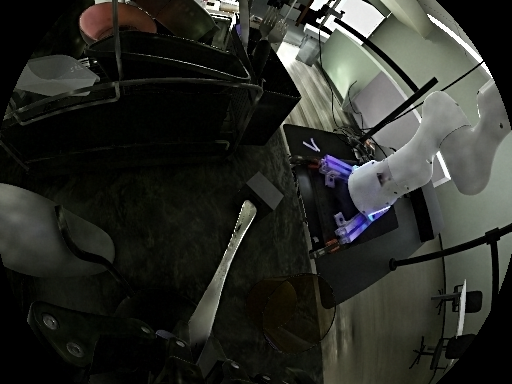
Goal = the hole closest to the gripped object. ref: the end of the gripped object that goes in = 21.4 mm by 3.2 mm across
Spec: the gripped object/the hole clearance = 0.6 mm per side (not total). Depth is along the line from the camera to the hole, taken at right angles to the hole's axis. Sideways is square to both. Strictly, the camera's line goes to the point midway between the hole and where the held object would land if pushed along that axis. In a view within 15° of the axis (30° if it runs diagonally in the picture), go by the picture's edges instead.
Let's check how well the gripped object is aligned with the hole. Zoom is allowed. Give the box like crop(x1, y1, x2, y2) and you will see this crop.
crop(200, 160, 300, 260)
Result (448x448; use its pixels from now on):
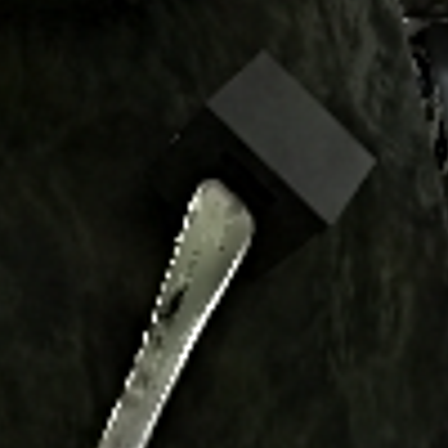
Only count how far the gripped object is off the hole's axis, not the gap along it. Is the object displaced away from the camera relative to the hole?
No
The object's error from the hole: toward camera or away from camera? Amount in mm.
Toward camera, 3 mm.
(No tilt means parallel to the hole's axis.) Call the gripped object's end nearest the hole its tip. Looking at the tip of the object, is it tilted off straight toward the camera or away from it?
Away
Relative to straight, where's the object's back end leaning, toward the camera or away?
It's leaning toward the camera.
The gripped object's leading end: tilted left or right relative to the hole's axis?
left
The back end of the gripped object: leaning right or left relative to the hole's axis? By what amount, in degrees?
10.9 deg right
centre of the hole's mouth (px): (248,179)
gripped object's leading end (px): (231,195)
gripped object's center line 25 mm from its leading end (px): (209,246)
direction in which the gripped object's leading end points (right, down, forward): [0.22, -0.50, 0.84]
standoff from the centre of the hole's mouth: 13 mm
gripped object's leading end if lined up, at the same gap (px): (228,202)
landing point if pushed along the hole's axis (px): (251,172)
